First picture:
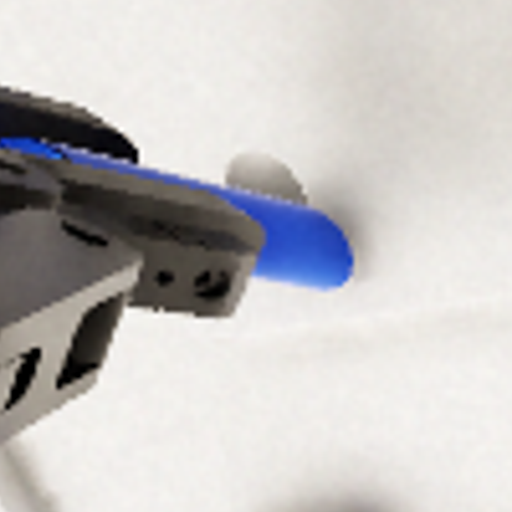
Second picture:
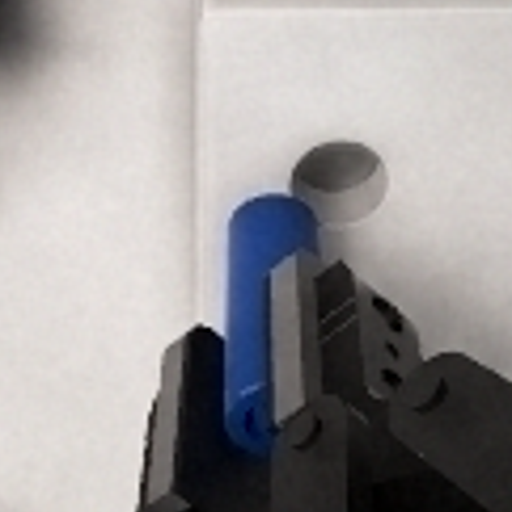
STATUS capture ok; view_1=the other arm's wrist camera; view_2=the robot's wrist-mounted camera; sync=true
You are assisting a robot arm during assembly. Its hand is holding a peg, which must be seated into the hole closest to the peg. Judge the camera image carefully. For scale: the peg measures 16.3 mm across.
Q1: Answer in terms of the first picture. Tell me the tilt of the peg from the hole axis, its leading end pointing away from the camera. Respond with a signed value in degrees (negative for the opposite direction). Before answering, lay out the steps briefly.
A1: Leading end at [311, 248]
10 mm back along its center line: [263, 238]
If it were straight, that would be at [258, 239]
The difference has a component of 5.3 px nearer to the camera
At about 5.03 px/mm, that's 5.3 / 5.03 = 1.1 mm
Its rear end leans asin(1.1 / 10) = 6° that way, so its leading end points further from the camera
=> +6
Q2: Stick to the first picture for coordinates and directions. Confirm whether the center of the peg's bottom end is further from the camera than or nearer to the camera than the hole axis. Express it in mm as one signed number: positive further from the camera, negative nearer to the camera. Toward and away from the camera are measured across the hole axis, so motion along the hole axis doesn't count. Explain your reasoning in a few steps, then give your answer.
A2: The first picture: leading end at [311, 248], hole at [266, 196]
The second picture: leading end at [272, 230], hole at [339, 185]
Let g be the gap along the axis, d the offset away from the first picture's camera, and s the offset downward in the first picture
s ≈ 8.6 mm
In the first picture it looks -5.0 mm out along the axis: 0.74 g + 0.67 d - 0.01 s = -5.0
In the second picture it looks 6.4 mm out along the axis: 0.46 g - 0.8 d - 0.38 s = 6.4
Solving: g = 2.8 mm, d = -10.5 mm
=> -10.5
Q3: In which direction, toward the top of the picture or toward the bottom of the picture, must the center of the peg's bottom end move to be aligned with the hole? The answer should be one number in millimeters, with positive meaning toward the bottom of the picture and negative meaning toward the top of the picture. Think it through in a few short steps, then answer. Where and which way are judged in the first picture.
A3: Leading end at [311, 248], hole at [266, 196]
Gap along the axis ≈ 2.8 mm
Pushed straight in, it lands at [326, 251]
Its miss has a component of 46.9 px toward the bottom of the picture
Scale that way ≈ 5.44 px/mm
Offset = 46.9 / 5.44 = 8.6 mm
=> -8.6
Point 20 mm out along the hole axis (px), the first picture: [151, 174]
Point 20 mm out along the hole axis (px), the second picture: [345, 241]
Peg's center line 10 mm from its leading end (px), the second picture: [274, 264]
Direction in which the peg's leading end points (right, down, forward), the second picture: [0.10, -0.65, 0.75]
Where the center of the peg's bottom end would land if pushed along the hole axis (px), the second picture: [272, 222]
